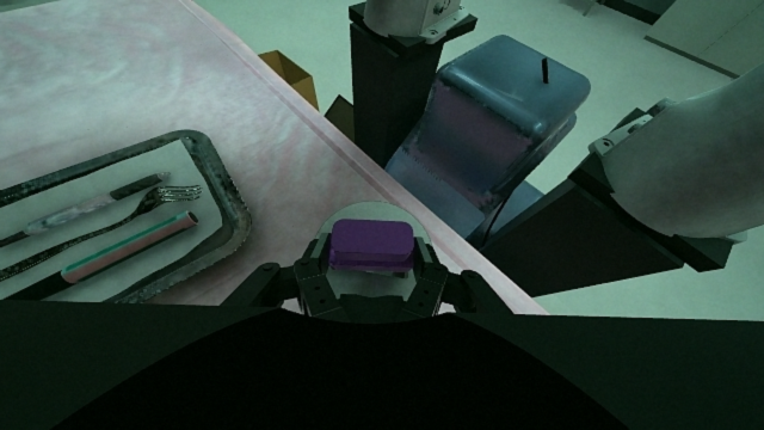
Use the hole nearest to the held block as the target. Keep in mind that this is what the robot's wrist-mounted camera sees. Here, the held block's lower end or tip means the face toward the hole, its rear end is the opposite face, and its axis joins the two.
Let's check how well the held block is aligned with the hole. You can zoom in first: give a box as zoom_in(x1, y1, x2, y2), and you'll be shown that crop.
zoom_in(320, 200, 460, 340)
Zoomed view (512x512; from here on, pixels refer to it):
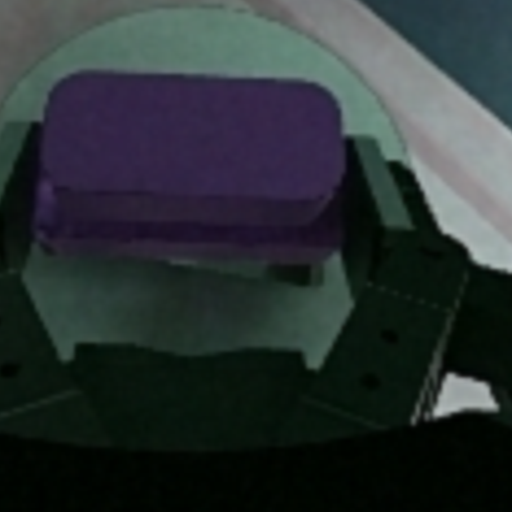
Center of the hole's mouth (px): (196, 197)
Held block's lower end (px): (189, 190)
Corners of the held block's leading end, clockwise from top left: (56, 120), (325, 132), (329, 265), (40, 255)
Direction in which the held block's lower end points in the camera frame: [-0.07, 0.43, 0.90]
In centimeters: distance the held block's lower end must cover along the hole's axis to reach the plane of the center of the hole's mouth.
Hard to tell at this size: about 0 to 1.4 cm. A closer look would settle it.
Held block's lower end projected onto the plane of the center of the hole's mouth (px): (188, 204)
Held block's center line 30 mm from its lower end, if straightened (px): (194, 143)
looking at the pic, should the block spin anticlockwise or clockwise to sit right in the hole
clockwise
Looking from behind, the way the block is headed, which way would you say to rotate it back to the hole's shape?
Clockwise.
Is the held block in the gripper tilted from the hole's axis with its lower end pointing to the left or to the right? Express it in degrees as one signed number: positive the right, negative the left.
0
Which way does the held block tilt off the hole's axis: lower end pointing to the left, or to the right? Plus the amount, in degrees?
0 deg
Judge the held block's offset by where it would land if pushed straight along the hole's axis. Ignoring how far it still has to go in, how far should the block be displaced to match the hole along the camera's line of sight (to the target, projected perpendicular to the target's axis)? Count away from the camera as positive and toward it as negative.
+2 mm
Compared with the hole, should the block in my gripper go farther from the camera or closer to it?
It should go farther from the camera.
